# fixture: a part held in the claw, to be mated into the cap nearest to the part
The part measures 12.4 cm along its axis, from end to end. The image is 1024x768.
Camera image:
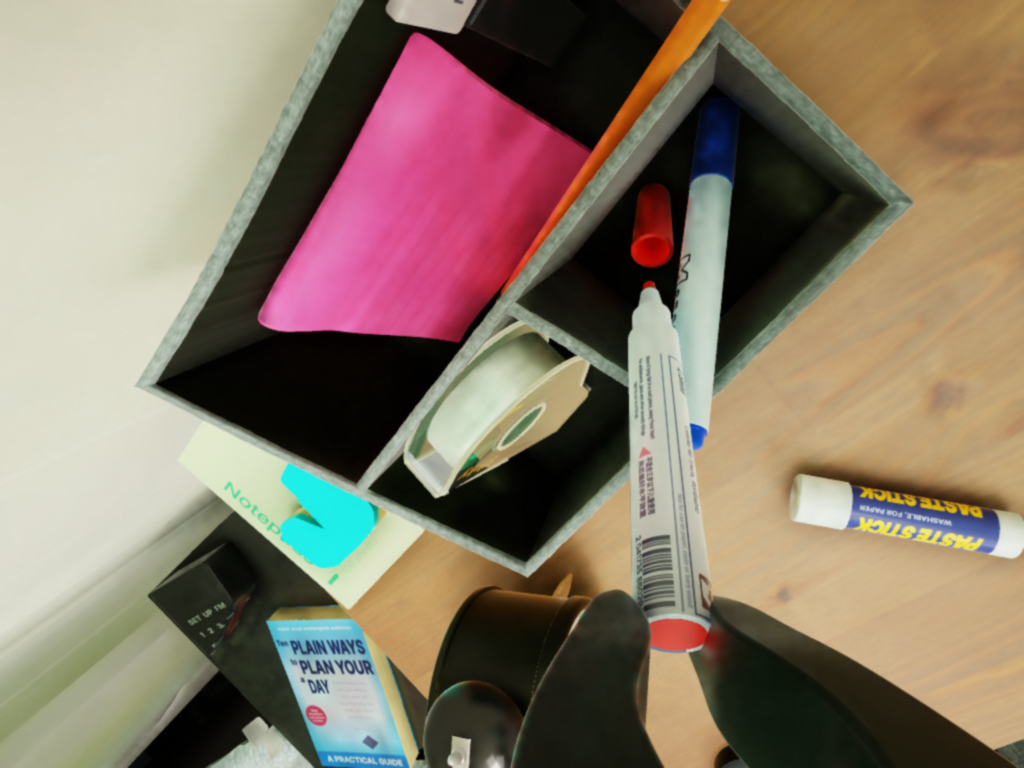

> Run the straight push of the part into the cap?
Not yet. Tilt the part's back end 4° left and 5° away from the camera, pivoting on its leading end. Move the part 3.5 mm away from the camera. Then push it straight in.
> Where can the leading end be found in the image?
[649, 284]
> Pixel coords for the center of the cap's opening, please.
[652, 251]
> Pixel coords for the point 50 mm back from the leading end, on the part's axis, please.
[656, 385]
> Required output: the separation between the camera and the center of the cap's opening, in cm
25.3 cm
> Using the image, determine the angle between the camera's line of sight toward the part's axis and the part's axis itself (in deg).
35°
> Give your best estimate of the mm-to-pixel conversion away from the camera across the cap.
2.2
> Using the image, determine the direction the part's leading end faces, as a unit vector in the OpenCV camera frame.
[0.11, -0.68, 0.72]
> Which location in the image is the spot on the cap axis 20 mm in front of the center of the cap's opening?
[650, 286]
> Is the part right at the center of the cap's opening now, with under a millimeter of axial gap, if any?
no
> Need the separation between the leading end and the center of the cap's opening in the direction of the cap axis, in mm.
23.0 mm
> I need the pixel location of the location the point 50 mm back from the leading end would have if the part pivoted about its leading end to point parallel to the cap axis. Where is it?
[644, 396]
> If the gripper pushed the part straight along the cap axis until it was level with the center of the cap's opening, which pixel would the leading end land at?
[650, 243]
